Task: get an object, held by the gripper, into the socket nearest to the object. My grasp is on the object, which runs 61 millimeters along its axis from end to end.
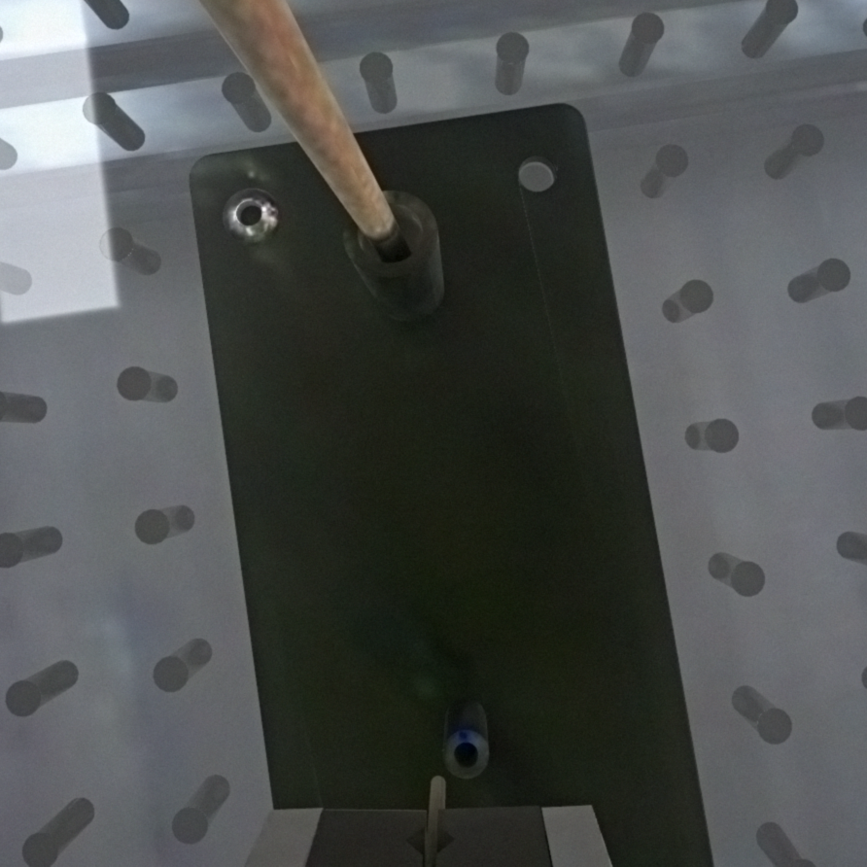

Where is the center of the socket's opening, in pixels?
(466, 755)
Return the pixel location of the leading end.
(438, 782)
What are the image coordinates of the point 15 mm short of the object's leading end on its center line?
(436, 825)
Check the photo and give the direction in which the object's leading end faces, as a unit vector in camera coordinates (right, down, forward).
[-0.03, 0.14, 0.99]
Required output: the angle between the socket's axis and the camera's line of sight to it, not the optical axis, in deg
19 degrees
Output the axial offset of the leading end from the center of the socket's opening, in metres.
0.0103 m
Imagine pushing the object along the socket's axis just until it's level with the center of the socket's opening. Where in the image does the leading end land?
(440, 755)
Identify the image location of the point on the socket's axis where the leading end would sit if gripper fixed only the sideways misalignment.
(466, 782)
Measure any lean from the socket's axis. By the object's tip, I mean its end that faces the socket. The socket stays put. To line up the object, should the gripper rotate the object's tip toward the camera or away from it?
Rotate the tip 3° toward the camera.
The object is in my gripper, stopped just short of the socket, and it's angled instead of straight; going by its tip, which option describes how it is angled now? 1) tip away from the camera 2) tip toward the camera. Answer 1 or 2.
1
